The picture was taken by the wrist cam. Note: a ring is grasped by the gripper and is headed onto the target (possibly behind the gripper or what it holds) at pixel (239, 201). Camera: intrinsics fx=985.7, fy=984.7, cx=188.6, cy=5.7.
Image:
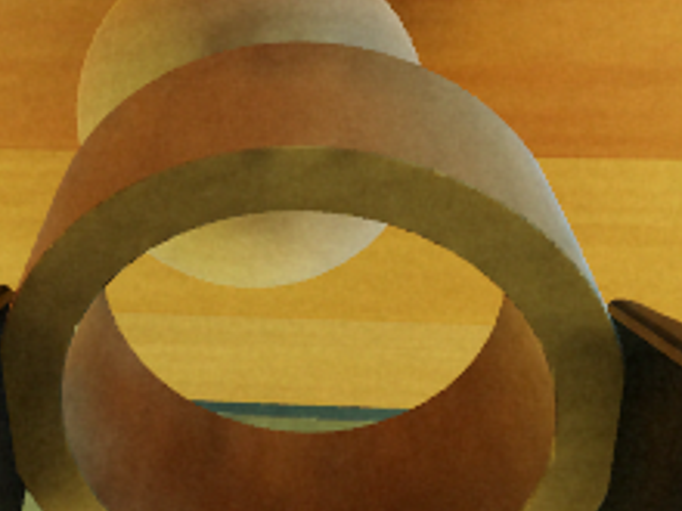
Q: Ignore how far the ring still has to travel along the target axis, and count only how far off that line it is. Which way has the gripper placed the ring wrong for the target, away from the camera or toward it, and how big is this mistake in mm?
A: Toward the camera, 5.1 mm.
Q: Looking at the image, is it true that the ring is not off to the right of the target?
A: No
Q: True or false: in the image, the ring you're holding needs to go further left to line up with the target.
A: True
